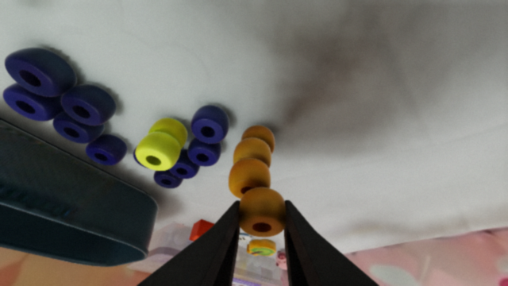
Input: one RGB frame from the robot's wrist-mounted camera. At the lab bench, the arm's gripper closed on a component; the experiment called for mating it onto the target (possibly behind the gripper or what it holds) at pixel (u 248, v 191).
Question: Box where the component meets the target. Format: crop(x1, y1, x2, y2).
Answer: crop(180, 130, 310, 260)
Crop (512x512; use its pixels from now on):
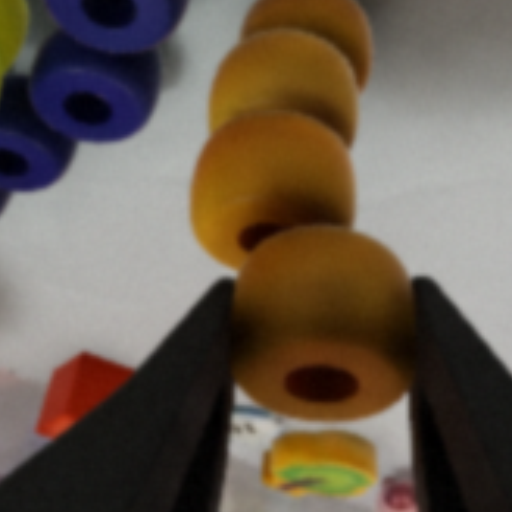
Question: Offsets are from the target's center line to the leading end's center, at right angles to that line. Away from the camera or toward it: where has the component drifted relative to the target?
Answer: Away from it
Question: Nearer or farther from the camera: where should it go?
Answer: nearer
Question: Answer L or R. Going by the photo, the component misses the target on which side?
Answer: R
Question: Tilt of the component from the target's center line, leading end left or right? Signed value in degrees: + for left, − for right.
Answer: -1
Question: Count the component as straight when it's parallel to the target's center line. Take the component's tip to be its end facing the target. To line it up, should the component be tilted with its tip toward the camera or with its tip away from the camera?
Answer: Tilt it 5° with its tip toward the camera.
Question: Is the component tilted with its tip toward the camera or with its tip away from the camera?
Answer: It's tilted 5° with its tip away from the camera.
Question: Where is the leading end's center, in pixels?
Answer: [324, 270]
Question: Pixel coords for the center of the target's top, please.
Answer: [270, 241]
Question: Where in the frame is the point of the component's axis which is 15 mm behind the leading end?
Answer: [321, 361]
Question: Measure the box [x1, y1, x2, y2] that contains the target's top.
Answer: [194, 196, 346, 280]
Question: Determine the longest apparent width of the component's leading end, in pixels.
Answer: 161 px
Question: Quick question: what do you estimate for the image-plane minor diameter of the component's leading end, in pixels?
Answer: 96 px
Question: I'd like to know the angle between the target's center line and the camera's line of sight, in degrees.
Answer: 58 degrees
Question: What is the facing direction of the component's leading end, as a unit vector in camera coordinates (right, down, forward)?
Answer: [0.06, -0.62, 0.79]
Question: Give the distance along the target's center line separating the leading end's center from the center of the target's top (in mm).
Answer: 3.7 mm
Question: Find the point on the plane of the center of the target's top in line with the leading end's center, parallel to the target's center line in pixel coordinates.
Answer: [324, 249]
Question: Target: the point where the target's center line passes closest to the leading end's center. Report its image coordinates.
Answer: [268, 262]
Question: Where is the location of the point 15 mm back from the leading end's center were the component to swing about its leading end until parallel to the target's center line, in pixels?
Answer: [322, 365]
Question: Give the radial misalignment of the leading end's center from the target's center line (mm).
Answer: 9.1 mm
